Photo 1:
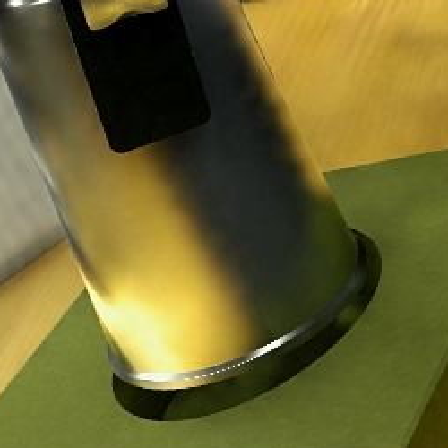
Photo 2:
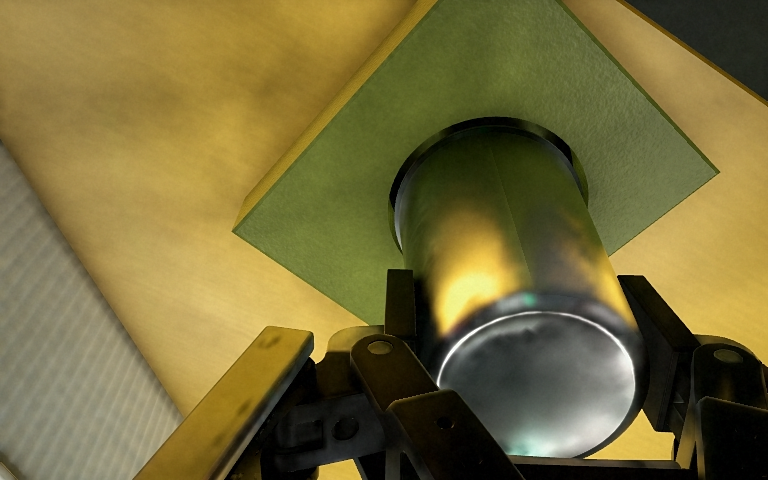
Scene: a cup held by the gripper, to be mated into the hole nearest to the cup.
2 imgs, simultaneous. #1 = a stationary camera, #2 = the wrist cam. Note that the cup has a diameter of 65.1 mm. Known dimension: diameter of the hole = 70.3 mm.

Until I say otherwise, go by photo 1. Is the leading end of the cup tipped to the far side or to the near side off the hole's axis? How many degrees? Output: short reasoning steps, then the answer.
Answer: If it were straight, the cup would be seen about 63° from end-on
It's seen about 65° from end-on
Its tail end leans 65 - 63 = 2° to the far side, so its leading end points to the near side
Final answer: 2° to the near side
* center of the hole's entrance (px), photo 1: (244, 317)
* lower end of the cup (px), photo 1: (238, 304)
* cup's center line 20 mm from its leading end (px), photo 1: (205, 231)
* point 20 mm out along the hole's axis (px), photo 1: (205, 249)
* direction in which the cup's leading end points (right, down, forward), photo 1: [0.37, 0.88, 0.30]
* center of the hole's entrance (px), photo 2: (487, 210)
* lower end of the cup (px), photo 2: (487, 215)
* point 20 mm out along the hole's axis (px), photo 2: (495, 241)
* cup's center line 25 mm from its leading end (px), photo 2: (497, 249)
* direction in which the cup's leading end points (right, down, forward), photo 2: [0.03, -0.46, 0.89]
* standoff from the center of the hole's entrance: 3.6 mm
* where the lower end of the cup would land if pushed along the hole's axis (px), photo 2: (486, 210)
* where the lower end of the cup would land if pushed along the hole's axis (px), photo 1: (244, 316)

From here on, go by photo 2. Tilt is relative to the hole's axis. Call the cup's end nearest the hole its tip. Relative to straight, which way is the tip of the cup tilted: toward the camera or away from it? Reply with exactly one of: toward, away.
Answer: away

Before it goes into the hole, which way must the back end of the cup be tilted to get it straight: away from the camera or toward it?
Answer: The back end must be tilted 5° away from the camera.
